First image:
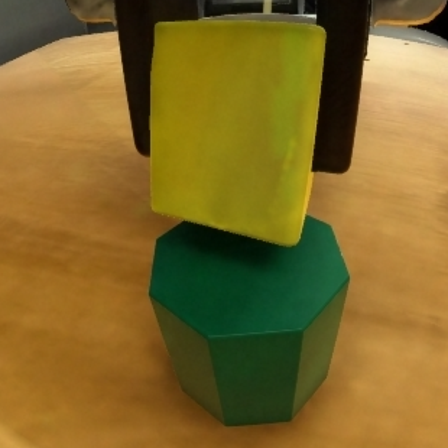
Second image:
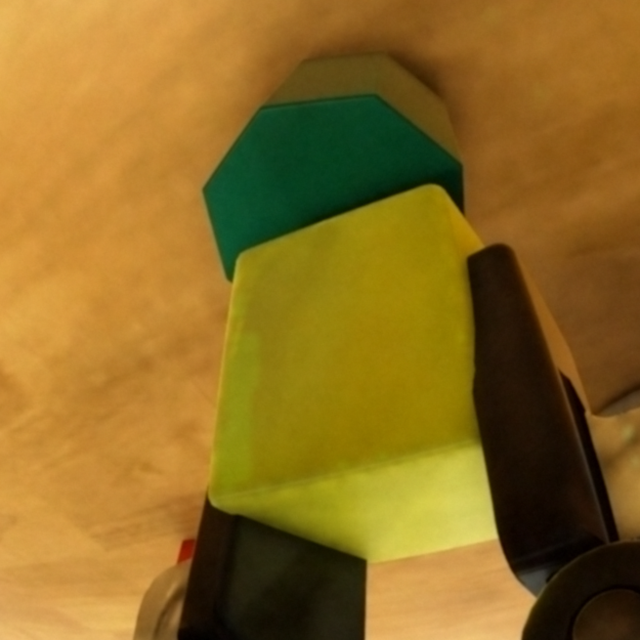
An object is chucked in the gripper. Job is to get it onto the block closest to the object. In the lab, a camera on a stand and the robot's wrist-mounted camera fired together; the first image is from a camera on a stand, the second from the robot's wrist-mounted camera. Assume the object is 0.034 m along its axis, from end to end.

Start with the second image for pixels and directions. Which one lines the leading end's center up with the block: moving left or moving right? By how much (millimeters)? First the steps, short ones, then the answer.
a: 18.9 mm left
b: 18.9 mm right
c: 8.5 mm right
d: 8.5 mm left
Leading end at (389, 280), block at (334, 225)
Gap along the axis ≈ 6.2 mm
Pushed straight on, it lands at (389, 257)
Its miss has a component of 58.5 px right
Scale that way ≈ 6.89 px/mm
Offset = 58.5 / 6.89 = 8.5 mm
Answer: d
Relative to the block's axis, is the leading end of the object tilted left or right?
Left
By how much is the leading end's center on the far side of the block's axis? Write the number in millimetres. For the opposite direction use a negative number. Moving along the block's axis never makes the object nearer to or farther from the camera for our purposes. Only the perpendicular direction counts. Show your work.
The second image: leading end at (389, 280), block at (334, 225)
The first image: leading end at (237, 201), block at (246, 255)
Let g be the gap along the axis, d the offset away from the second image's camera, and s the offset to the right in the second image
s ≈ 8.5 mm
In the second image it looks 5.7 mm out along the axis: 0.46 g + 0.88 d - 0.1 s = 5.7
In the first image it looks 10.9 mm out along the axis: 0.74 g + 0.39 d + 0.55 s = 10.9
Solving: g = 6.2 mm, d = 4.2 mm
Answer: +4.2
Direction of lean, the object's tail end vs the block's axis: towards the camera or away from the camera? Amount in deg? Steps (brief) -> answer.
If it were straight, the object would be seen about 32° from end-on
It's seen about 46° from end-on
Its tail end leans 46 - 32 = 14° away from the camera, so its leading end points towards the camera
Answer: 14° away
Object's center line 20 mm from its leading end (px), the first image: (243, 102)
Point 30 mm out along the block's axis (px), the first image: (239, 106)
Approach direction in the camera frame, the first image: [0.04, 0.73, 0.68]
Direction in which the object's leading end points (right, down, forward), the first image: [-0.07, 0.86, 0.50]
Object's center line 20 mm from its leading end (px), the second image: (402, 404)
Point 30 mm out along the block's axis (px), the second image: (306, 363)
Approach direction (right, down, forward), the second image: [0.01, -0.59, 0.81]
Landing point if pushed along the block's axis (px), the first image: (238, 225)
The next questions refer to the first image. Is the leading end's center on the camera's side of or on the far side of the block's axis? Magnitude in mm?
9.4 mm to the far side
